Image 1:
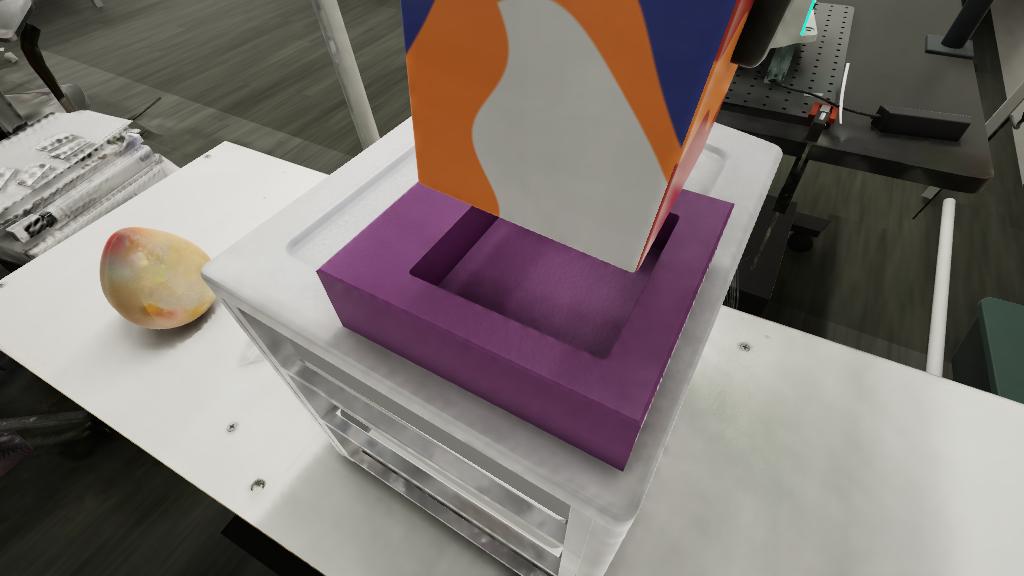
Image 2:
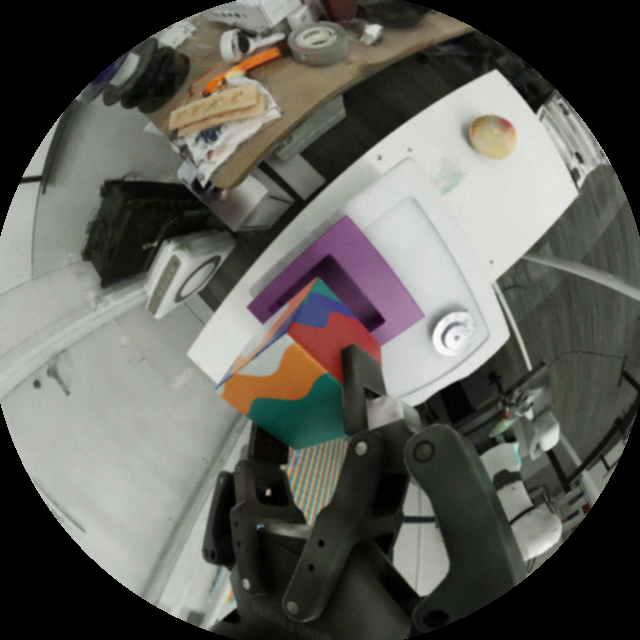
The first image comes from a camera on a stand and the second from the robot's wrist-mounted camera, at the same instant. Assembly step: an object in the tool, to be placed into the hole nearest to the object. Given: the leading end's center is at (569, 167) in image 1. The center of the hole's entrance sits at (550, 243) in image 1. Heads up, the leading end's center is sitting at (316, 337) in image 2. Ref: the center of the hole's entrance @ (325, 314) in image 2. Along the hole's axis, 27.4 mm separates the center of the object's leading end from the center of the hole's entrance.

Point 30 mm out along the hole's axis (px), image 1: (553, 159)
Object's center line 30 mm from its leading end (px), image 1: (590, 49)
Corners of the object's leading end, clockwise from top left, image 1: (416, 184), (525, 94), (701, 152), (635, 277)
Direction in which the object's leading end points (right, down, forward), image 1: [-0.06, 0.66, 0.75]
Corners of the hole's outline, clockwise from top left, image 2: (267, 308), (329, 252), (386, 321), (321, 364)
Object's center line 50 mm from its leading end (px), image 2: (295, 398)
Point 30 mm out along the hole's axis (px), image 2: (318, 334)
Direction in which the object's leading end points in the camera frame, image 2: [0.17, -0.49, 0.86]
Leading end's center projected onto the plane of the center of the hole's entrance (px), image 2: (322, 319)
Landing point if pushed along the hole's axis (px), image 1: (563, 243)
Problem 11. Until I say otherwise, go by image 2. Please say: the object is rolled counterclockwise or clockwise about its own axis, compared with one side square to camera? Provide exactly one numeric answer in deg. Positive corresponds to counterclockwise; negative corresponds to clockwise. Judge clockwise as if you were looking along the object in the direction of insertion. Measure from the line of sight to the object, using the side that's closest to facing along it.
-31
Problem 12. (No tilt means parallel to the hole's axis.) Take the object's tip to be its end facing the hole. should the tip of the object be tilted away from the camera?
yes
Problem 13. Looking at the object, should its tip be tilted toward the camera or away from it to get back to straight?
away
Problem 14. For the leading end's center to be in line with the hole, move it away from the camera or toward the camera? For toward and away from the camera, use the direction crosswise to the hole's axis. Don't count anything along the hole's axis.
Toward
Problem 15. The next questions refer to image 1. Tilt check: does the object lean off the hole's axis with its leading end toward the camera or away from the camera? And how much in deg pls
Toward, 1°
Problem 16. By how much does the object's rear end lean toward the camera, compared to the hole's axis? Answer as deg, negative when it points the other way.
-1
